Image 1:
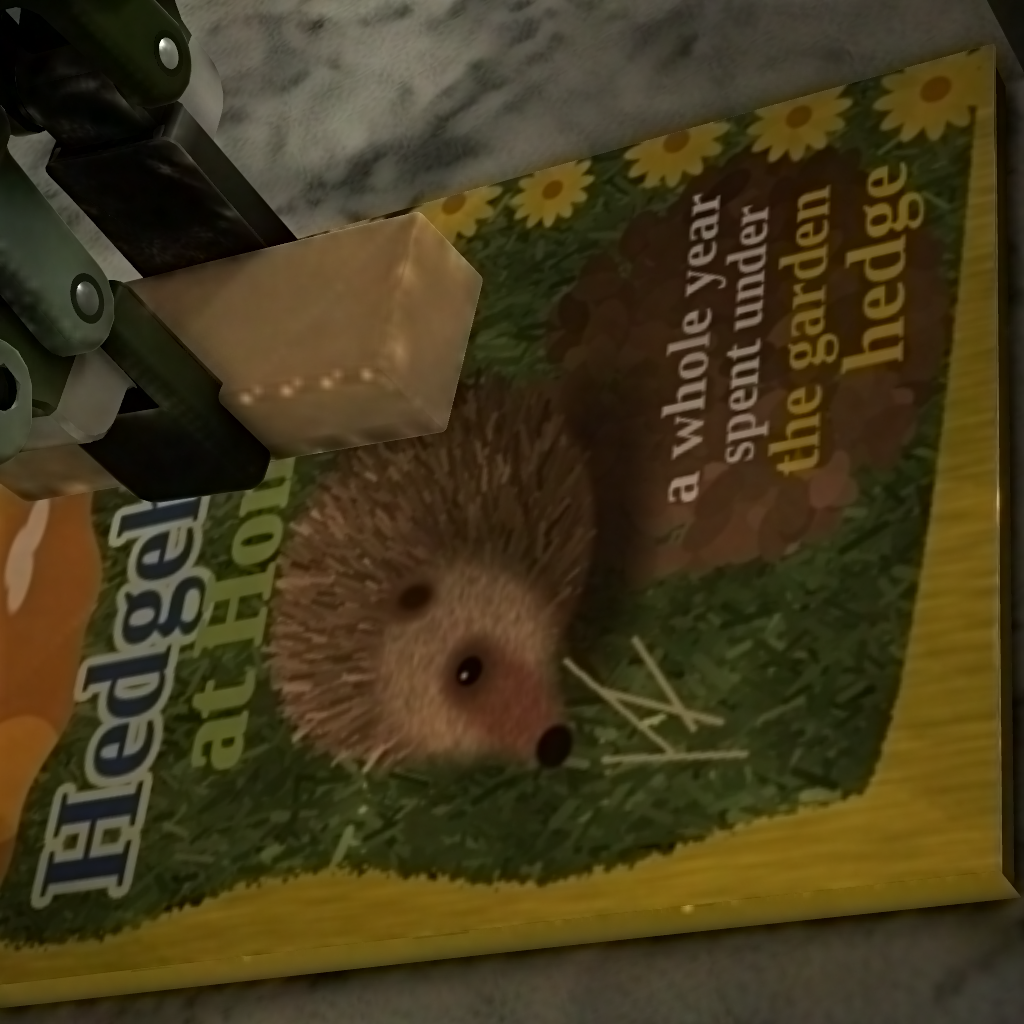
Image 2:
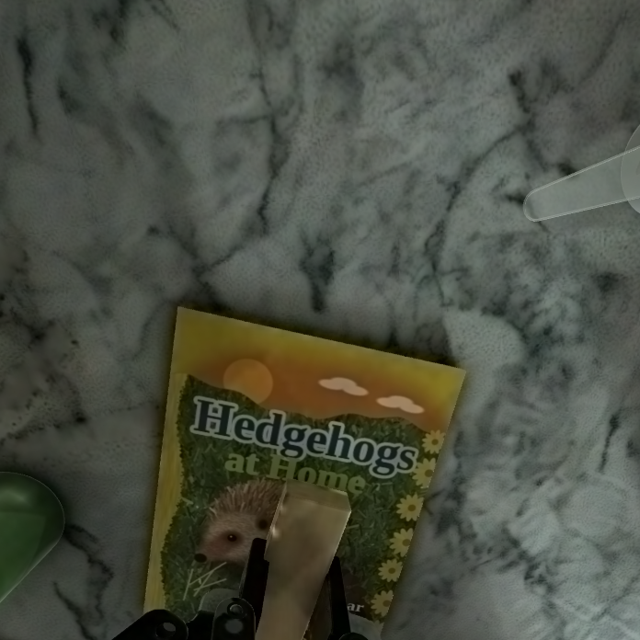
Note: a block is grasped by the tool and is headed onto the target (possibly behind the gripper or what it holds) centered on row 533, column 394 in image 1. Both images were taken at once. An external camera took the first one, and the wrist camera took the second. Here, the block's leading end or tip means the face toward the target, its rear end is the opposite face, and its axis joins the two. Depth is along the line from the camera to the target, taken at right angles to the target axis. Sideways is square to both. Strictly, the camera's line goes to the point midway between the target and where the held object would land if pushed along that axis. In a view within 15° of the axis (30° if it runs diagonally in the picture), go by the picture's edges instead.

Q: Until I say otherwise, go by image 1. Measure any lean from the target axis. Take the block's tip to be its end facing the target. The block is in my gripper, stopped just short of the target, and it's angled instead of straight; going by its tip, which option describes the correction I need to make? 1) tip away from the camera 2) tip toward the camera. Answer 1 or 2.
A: 1

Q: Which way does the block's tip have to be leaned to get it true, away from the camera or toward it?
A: Away

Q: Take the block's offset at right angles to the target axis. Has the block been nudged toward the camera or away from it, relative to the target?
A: Away from it

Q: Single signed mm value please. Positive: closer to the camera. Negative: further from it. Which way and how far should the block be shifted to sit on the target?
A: 3.2

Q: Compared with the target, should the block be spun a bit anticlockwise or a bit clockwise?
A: anticlockwise

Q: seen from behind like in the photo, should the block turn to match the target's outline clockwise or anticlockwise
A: anticlockwise

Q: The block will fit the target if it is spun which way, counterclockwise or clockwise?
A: counterclockwise
